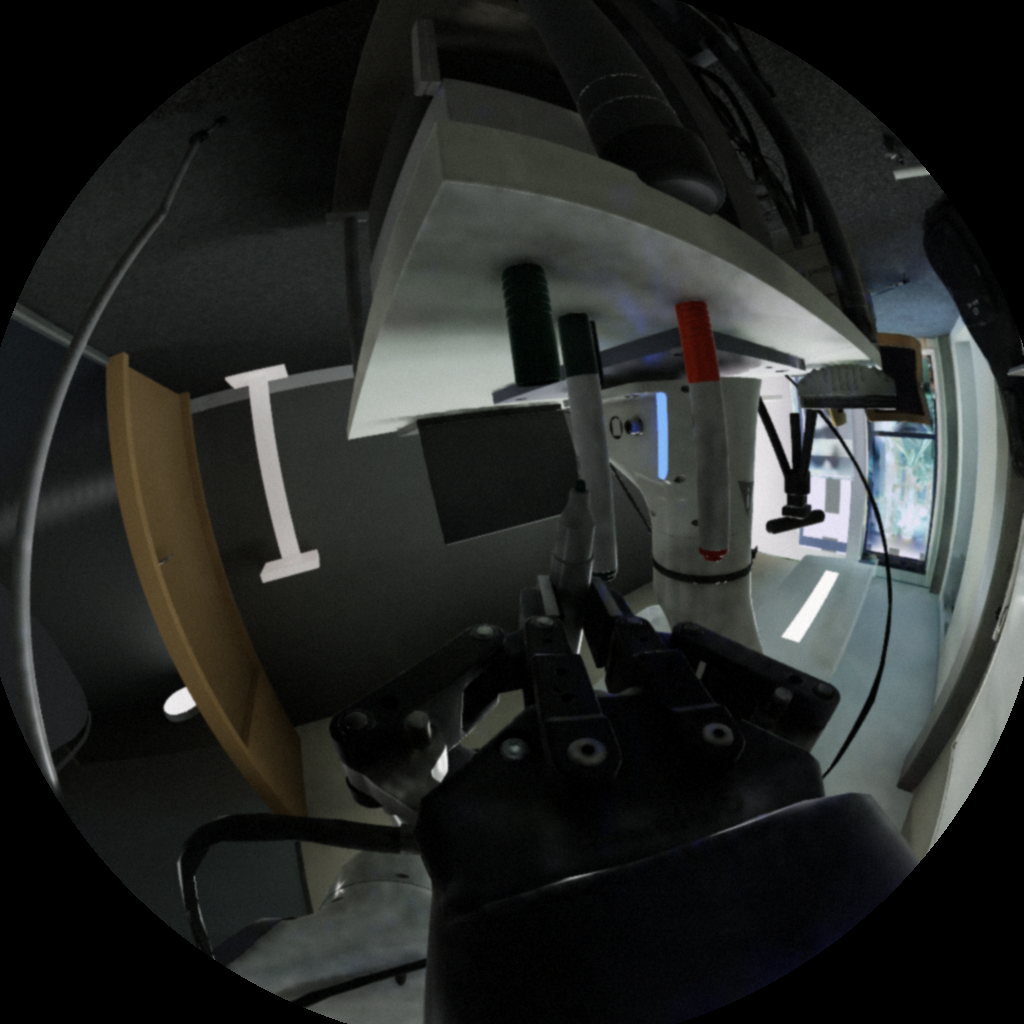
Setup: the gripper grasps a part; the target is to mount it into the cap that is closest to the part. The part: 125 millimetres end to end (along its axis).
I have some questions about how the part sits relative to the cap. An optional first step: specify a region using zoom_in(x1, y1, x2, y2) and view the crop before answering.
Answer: zoom_in(440, 300, 680, 540)
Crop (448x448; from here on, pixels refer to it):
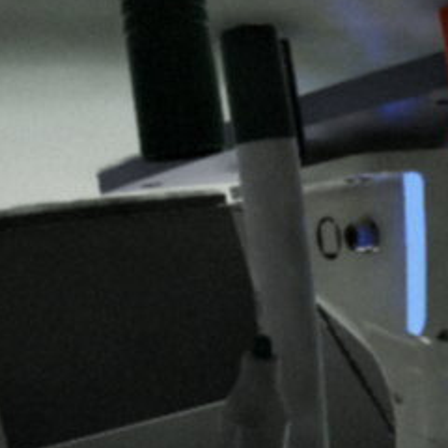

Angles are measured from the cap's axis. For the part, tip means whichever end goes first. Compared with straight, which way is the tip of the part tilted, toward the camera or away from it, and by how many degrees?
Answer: Toward the camera, 11°

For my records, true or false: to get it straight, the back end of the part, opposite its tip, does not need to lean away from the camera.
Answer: True

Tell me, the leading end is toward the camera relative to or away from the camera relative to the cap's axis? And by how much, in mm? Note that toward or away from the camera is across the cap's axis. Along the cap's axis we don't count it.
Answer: Can't tell exactly from this view: somewhere between 1.0 mm toward and 11.0 mm away. A closer look or another angle would help.

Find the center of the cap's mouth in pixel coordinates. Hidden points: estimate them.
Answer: [184, 154]

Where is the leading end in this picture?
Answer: [263, 335]

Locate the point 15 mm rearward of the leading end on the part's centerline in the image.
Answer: [256, 407]

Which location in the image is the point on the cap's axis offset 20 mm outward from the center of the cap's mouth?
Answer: [200, 260]

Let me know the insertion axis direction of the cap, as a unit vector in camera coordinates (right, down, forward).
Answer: [-0.15, -0.97, -0.21]

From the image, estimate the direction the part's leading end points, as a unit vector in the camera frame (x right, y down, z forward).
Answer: [0.02, -0.91, -0.41]

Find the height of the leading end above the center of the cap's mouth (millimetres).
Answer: 35.6

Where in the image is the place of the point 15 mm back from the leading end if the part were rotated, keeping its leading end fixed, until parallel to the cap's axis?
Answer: [271, 412]

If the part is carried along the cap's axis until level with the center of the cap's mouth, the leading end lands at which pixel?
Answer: [237, 148]
